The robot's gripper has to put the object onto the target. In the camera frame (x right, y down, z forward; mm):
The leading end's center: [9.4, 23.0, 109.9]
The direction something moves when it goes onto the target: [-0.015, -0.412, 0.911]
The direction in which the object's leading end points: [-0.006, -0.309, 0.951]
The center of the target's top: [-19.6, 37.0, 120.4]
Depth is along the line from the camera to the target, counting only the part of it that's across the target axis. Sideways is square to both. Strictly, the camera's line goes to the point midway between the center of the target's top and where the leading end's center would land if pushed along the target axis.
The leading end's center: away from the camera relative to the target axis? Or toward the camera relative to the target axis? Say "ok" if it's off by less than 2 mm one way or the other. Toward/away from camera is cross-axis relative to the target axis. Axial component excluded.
toward
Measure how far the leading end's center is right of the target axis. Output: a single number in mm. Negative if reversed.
28
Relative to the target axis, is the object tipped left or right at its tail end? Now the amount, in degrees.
left, 1°
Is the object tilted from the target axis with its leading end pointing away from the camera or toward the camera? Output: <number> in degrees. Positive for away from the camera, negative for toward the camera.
6
